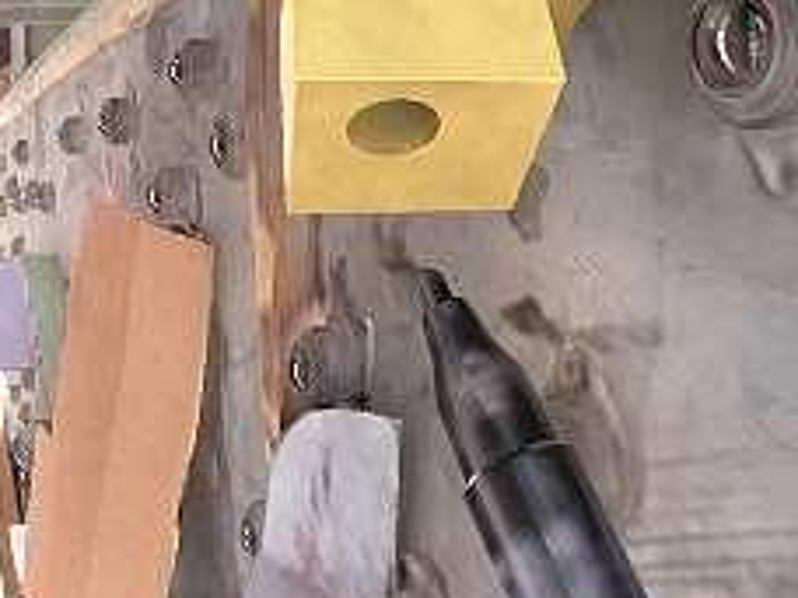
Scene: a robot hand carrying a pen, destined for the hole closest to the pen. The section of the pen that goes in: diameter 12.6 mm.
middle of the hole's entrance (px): (393, 128)
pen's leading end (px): (425, 270)
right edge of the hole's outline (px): (440, 122)
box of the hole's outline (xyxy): [346, 99, 440, 155]
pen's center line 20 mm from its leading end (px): (484, 399)
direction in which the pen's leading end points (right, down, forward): [-0.39, -0.82, 0.42]
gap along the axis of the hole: 22.9 mm
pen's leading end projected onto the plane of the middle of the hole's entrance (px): (407, 132)
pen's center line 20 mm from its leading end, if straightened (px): (443, 410)
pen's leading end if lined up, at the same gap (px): (410, 267)
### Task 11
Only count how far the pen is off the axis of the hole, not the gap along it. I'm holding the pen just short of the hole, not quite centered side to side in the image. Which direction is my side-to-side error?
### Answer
Rightward.
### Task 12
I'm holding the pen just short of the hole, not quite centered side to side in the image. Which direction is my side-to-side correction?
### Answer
Leftward.
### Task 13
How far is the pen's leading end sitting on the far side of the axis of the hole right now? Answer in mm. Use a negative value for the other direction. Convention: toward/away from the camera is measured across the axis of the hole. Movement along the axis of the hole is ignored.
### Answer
1.4
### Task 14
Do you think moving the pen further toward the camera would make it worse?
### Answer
No
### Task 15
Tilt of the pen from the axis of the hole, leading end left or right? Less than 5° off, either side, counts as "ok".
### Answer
left
